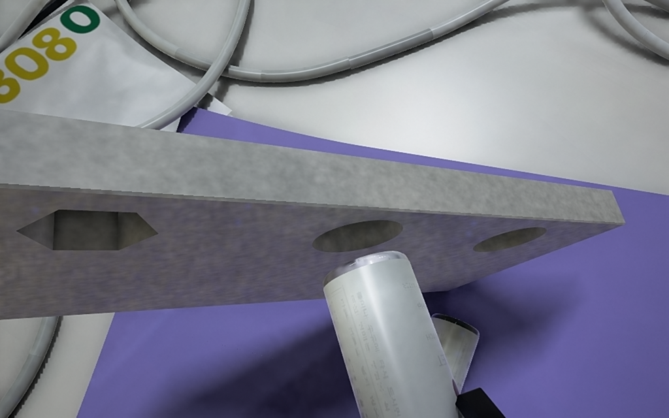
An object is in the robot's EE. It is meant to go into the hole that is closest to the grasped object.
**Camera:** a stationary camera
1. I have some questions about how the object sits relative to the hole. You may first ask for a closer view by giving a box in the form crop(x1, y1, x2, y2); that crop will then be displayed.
crop(170, 108, 480, 418)
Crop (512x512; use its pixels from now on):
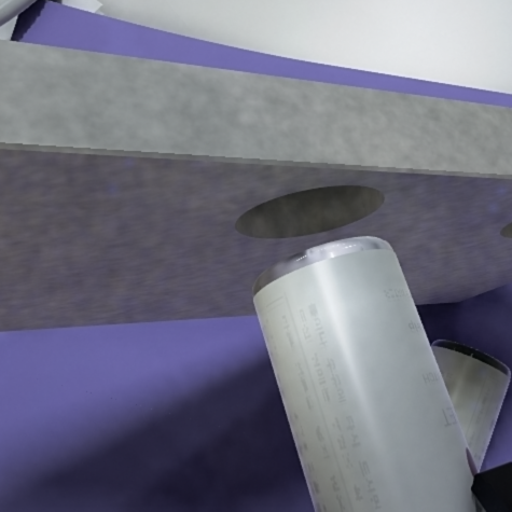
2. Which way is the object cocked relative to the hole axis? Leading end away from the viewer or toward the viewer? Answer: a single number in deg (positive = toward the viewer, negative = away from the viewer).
-1
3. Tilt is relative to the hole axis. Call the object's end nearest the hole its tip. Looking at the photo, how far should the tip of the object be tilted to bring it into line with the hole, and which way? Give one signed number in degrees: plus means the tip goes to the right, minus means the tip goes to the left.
7°
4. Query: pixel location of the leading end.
(319, 262)
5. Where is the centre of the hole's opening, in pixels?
(309, 214)
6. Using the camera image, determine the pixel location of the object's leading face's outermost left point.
(250, 284)
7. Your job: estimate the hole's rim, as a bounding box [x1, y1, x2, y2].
[235, 185, 384, 238]
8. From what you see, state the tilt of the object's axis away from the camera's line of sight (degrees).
76°
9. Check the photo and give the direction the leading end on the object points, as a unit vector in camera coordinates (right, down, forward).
[-0.29, -0.88, 0.38]
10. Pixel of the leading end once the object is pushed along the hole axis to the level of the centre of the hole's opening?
(309, 215)
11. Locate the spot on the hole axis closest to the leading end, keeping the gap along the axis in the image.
(319, 261)
